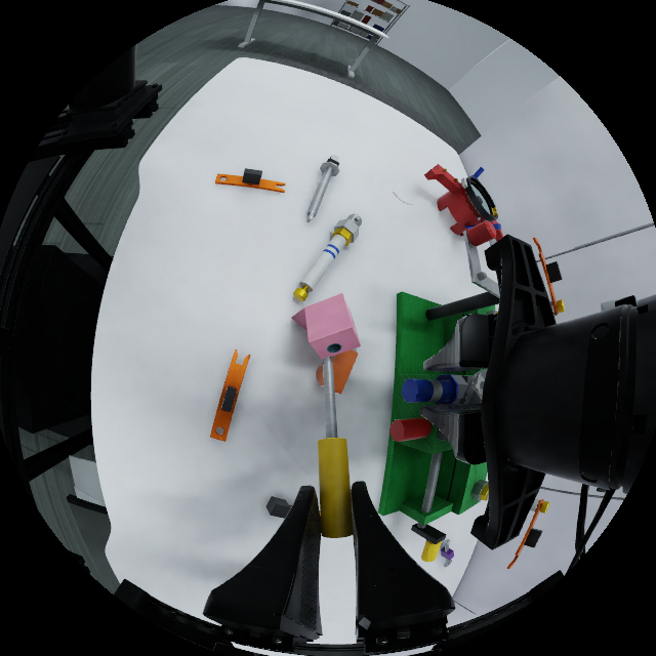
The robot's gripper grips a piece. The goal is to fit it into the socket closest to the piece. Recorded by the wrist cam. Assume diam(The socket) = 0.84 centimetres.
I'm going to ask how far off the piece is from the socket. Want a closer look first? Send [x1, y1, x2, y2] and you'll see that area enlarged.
[270, 330, 380, 440]
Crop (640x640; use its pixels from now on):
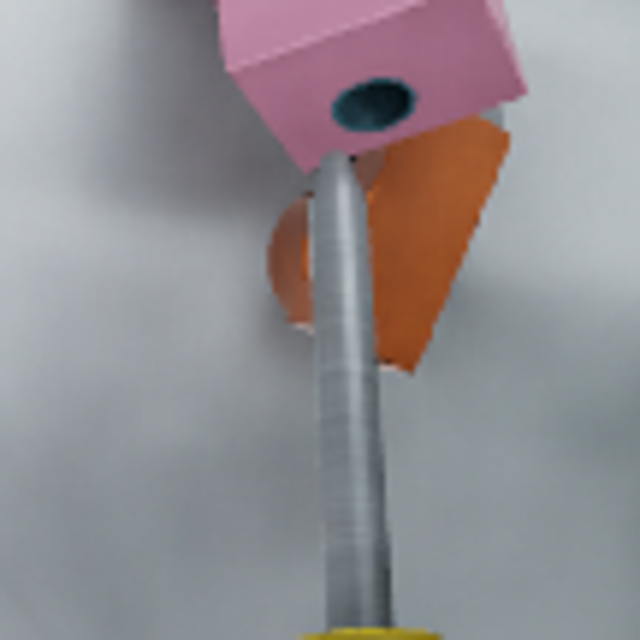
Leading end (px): (334, 155)
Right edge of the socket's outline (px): (411, 99)
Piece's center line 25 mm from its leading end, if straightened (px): (371, 368)
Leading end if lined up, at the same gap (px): (388, 174)
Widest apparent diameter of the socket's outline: 75 px
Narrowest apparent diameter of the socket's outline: 45 px
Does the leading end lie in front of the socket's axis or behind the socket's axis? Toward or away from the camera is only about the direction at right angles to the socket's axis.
In front
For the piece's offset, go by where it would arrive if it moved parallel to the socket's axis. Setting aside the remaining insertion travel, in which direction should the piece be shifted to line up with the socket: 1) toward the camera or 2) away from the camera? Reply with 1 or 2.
2
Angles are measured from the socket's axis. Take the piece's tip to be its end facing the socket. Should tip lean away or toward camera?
away
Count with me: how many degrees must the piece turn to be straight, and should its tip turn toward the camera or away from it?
3 degrees, away from the camera.
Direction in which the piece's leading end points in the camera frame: [-0.05, -0.79, 0.62]
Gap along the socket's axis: 0.93 cm
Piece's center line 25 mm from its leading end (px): (346, 378)
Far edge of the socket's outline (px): (378, 128)
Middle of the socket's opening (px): (374, 106)
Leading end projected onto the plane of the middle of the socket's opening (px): (322, 86)
